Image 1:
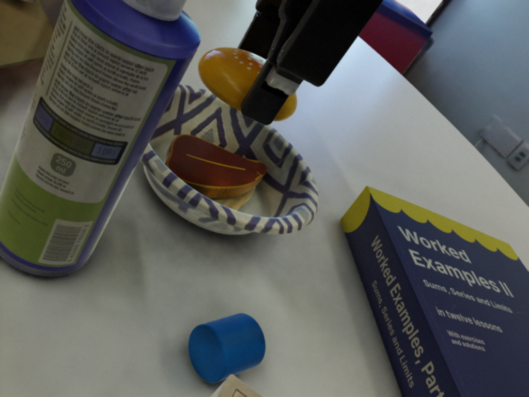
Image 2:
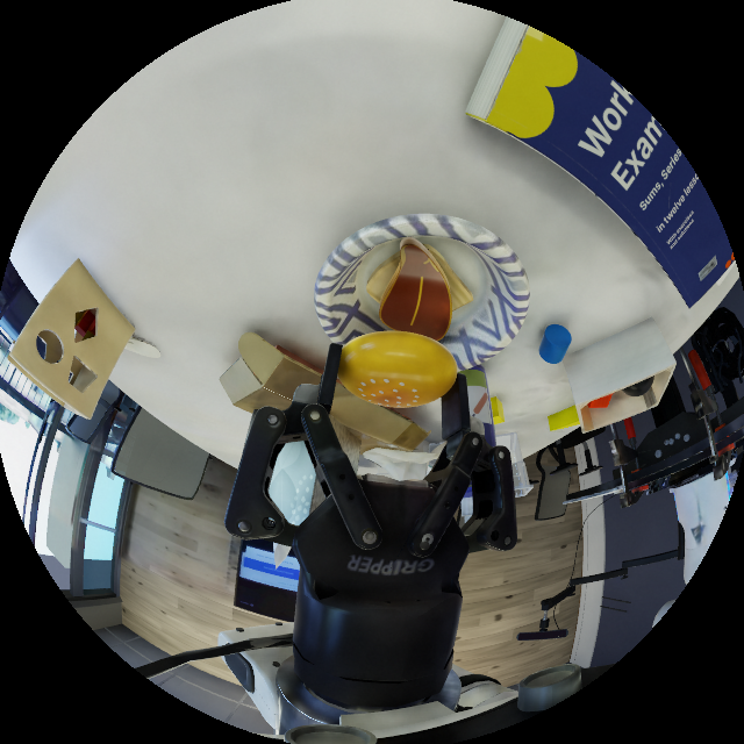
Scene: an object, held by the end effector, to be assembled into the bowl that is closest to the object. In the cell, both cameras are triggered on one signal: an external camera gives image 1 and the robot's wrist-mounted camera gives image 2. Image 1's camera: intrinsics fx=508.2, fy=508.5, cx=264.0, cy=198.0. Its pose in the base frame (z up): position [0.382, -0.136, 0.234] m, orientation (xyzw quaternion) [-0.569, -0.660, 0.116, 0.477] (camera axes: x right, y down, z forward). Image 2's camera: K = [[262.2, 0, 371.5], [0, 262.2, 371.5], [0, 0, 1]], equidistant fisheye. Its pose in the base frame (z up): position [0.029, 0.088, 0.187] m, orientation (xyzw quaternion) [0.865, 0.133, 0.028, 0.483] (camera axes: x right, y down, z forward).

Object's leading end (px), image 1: (245, 91)
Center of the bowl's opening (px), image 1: (229, 148)
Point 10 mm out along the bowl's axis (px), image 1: (236, 137)
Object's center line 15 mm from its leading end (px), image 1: (254, 72)
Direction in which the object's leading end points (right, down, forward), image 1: [-0.44, 0.72, 0.54]
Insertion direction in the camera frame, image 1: [-0.50, 0.70, 0.52]
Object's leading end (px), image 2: (396, 365)
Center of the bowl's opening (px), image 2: (423, 320)
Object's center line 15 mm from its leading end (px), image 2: (395, 387)
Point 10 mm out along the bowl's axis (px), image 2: (423, 331)
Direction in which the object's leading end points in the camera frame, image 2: [0.11, -0.87, 0.48]
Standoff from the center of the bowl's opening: 37.0 mm
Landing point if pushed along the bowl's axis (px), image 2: (398, 320)
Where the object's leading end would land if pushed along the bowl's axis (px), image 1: (220, 132)
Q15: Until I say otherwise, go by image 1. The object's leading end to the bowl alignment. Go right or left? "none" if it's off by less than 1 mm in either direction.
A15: Right
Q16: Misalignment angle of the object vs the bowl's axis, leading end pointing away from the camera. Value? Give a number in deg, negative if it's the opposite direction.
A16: 1
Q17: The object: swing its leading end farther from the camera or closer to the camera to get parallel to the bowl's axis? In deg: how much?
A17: 1° closer
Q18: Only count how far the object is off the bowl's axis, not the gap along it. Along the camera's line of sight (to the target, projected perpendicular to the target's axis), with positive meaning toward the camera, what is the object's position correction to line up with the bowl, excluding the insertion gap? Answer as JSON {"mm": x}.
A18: {"mm": 13.0}
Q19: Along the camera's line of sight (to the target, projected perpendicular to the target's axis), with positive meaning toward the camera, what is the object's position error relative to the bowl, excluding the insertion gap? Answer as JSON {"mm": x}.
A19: {"mm": -13.0}
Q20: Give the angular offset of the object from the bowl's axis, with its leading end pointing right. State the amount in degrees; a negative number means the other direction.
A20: 4
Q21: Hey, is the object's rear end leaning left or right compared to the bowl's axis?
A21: Left
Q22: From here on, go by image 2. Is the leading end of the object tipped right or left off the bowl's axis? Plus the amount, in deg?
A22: 2° right
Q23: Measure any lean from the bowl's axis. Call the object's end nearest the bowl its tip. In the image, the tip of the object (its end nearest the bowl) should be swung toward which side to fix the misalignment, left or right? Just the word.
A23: left
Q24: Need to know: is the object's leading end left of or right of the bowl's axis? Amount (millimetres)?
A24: 17.2 mm left
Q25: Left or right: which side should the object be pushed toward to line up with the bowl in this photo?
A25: right
